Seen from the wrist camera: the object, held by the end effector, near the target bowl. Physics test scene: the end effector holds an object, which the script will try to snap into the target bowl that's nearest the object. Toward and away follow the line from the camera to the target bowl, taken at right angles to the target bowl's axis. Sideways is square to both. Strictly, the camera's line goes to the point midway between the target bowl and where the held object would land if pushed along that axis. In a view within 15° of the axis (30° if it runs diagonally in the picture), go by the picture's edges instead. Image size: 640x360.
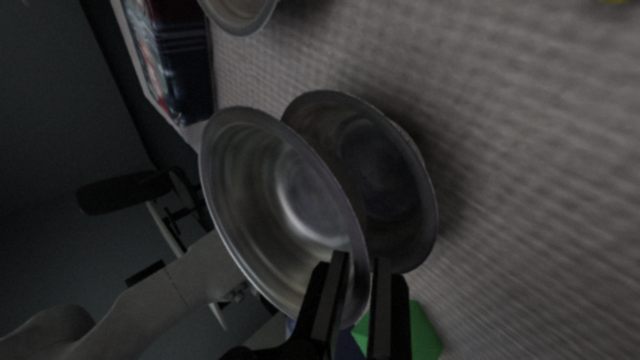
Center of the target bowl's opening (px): [338, 191]
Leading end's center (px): [315, 195]
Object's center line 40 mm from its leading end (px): [271, 223]
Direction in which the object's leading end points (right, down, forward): [0.63, -0.36, 0.69]
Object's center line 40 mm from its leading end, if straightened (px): [268, 227]
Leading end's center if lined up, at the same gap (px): [327, 198]
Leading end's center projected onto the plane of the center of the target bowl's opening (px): [327, 188]
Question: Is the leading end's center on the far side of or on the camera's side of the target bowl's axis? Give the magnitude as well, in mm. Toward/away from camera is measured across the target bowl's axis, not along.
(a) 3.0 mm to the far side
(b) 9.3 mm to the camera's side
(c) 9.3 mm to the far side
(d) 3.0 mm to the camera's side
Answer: c
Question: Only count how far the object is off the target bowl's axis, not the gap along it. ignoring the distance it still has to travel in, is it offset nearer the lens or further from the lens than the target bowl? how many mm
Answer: further from the lens, 9.3 mm
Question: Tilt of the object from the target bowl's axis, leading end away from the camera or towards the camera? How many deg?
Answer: Away, 8.8°
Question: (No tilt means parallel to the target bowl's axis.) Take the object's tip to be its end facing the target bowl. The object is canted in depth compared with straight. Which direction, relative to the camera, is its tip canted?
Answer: Away from the camera
